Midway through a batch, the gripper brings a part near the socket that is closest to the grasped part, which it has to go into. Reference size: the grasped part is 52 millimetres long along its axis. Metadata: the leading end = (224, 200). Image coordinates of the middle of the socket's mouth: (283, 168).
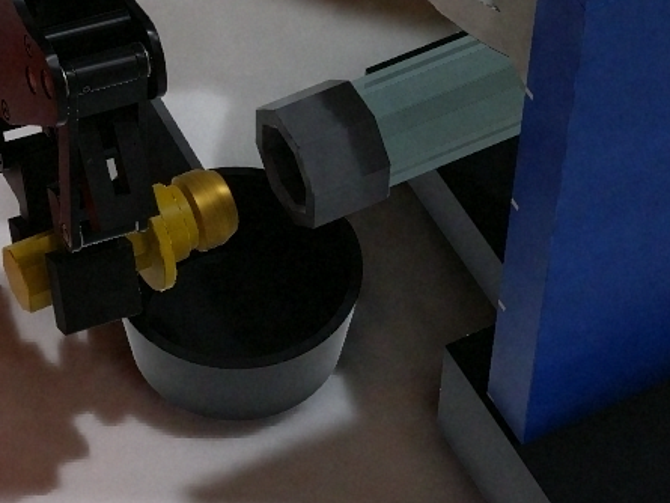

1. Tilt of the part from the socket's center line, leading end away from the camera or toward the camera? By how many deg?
away, 1°
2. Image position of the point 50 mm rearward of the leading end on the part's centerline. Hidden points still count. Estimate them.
(24, 277)
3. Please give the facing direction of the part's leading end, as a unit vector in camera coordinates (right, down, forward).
[0.87, -0.35, 0.34]
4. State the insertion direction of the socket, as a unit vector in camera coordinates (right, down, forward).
[0.87, -0.36, 0.32]
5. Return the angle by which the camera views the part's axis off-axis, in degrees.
73°
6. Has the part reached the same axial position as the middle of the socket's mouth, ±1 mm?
no
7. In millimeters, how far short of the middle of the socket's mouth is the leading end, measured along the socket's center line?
15.9 mm
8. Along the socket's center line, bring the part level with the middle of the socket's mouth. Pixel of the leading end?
(286, 176)
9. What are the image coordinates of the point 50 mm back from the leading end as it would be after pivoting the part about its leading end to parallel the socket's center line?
(24, 281)
